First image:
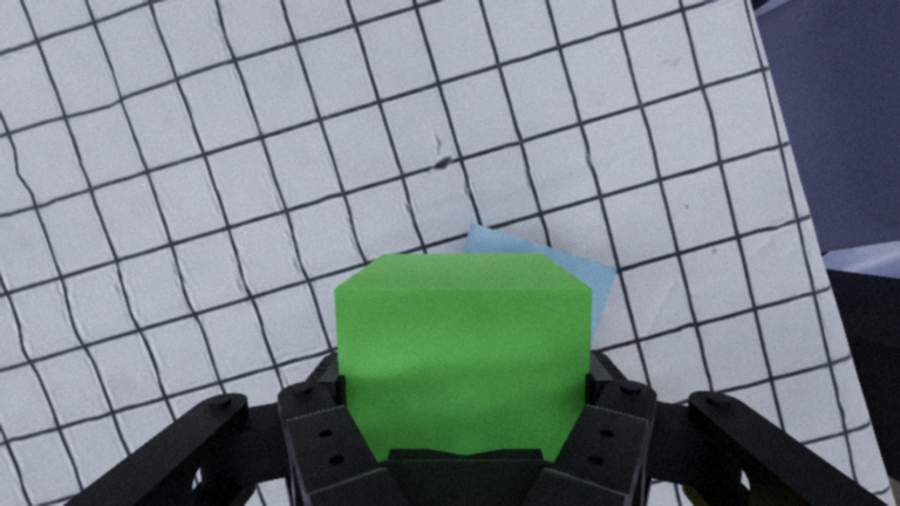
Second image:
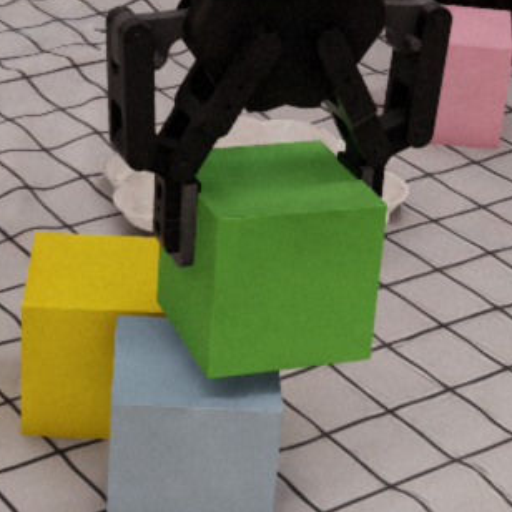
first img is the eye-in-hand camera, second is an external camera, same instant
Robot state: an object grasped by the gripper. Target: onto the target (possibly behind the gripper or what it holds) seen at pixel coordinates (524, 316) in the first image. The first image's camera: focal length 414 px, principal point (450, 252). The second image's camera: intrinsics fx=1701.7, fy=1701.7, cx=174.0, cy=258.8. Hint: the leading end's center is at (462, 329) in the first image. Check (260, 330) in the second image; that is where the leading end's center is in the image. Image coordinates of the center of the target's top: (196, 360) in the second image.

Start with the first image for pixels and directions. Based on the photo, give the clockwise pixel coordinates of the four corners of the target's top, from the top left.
(476, 223), (619, 268), (570, 407), (431, 363)
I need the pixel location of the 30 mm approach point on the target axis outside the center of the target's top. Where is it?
(536, 334)
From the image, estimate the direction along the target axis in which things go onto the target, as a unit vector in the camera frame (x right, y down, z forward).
[0.01, -0.08, 1.00]
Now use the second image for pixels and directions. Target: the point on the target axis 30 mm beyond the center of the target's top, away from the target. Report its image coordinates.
(200, 298)
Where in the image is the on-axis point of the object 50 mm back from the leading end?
(268, 223)
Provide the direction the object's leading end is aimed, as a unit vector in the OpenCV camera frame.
[-0.05, 0.90, 0.43]
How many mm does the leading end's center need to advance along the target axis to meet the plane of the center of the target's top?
8.6 mm
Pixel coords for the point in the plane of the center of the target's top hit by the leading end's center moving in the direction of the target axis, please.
(258, 347)
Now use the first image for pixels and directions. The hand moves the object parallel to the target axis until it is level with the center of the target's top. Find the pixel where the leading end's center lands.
(462, 324)
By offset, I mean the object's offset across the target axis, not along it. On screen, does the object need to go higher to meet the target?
Yes
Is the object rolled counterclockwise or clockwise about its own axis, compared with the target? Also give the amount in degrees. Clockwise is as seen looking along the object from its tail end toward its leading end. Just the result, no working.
counterclockwise, 18°
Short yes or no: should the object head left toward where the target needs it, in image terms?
No
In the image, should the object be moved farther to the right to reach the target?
Yes
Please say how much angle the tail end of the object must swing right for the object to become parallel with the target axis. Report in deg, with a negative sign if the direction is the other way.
1
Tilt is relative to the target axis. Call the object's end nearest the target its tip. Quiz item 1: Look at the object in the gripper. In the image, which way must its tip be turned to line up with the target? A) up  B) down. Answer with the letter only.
B
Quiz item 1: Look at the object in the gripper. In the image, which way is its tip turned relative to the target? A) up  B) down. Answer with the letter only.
A
